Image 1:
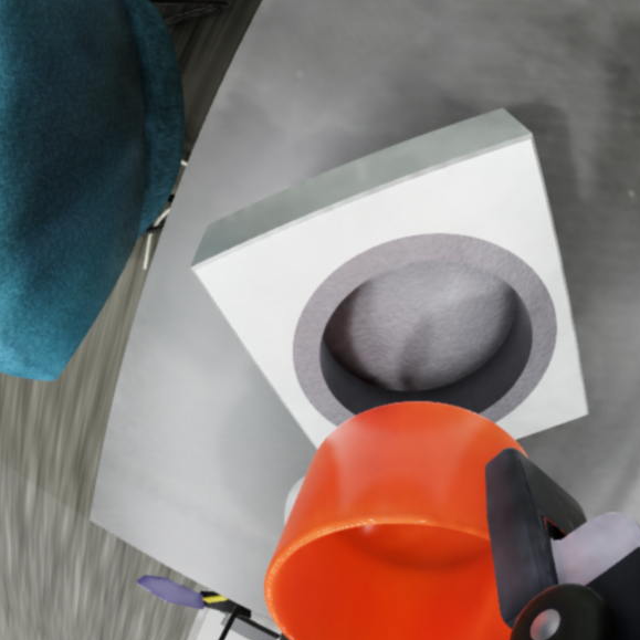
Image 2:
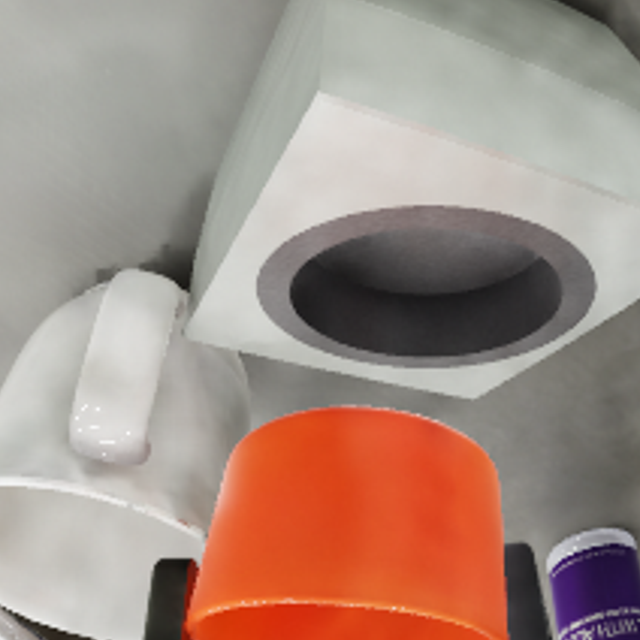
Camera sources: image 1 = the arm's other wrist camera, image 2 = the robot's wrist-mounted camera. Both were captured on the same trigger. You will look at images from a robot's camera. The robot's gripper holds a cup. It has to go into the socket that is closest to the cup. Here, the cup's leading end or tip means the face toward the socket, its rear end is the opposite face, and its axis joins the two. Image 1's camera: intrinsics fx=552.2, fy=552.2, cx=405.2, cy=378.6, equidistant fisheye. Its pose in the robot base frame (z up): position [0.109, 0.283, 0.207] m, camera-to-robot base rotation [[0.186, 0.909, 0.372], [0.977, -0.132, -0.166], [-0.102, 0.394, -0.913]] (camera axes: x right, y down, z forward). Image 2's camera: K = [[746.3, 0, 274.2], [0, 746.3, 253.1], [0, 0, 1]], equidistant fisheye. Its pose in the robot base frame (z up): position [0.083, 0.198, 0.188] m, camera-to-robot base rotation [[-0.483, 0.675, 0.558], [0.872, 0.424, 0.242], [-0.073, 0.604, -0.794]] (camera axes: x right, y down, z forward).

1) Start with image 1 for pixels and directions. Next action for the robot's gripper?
Tilt the cup's rear end 9 deg to the right and 12 deg away from the viewer, pivoting on its leading end. Shift the cup 8.0 mm to the right and 8.1 mm toward the viewer. Then guide it straight in.
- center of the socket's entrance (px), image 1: (428, 355)
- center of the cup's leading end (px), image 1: (422, 490)
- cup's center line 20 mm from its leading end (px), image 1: (416, 557)
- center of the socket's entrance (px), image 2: (426, 303)
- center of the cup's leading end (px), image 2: (362, 475)
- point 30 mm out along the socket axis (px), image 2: (423, 445)
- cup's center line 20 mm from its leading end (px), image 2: (354, 573)
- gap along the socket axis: 35.9 mm
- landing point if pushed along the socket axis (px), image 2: (371, 306)
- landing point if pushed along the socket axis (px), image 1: (403, 383)
